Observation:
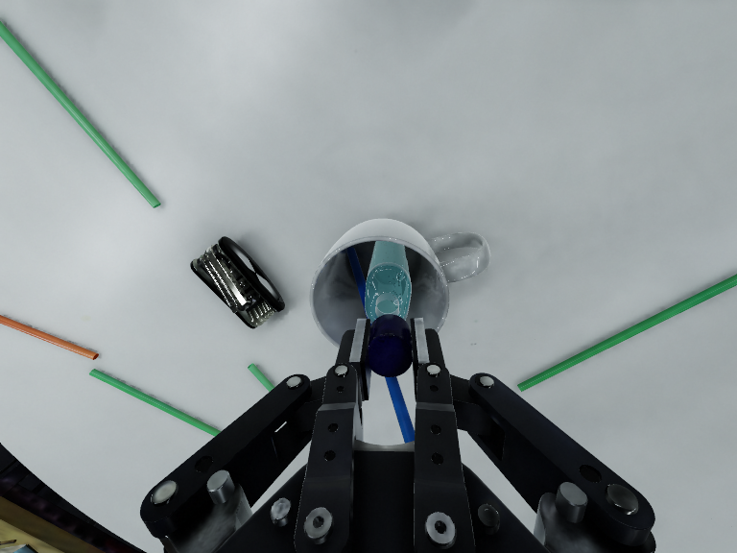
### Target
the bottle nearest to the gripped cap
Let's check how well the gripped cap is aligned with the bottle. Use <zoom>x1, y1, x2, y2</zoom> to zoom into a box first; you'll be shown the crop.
<zoom>350, 250, 480, 380</zoom>
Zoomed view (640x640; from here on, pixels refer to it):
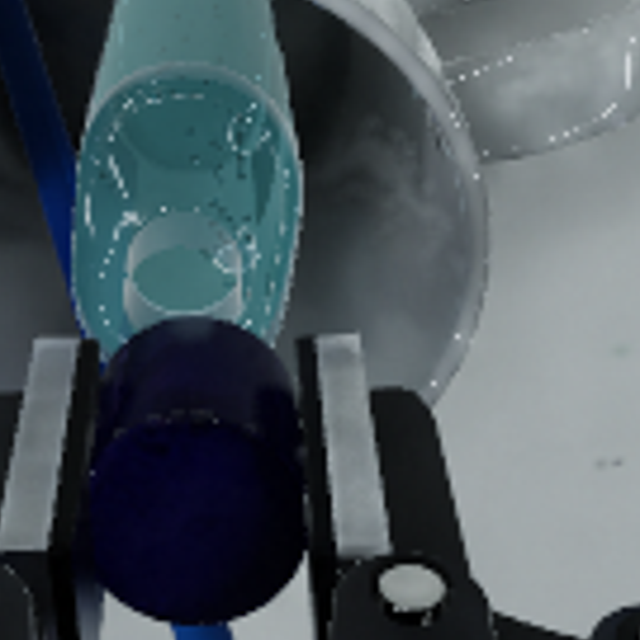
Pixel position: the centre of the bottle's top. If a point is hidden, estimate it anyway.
(186, 264)
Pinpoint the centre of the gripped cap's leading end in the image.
(196, 406)
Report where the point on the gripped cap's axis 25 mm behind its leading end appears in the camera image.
(191, 518)
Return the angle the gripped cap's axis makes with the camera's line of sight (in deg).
26°
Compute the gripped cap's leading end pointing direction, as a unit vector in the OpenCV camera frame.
[0.09, -0.27, 0.96]
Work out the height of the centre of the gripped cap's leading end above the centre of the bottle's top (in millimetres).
34.2 mm
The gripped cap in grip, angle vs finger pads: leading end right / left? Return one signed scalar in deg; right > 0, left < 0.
0
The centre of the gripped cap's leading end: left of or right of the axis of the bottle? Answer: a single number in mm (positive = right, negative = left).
1.7
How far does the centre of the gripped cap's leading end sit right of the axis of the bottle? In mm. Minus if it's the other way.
1.7
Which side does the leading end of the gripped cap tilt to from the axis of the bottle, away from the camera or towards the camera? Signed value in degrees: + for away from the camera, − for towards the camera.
7
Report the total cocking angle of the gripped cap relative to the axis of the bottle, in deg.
7°
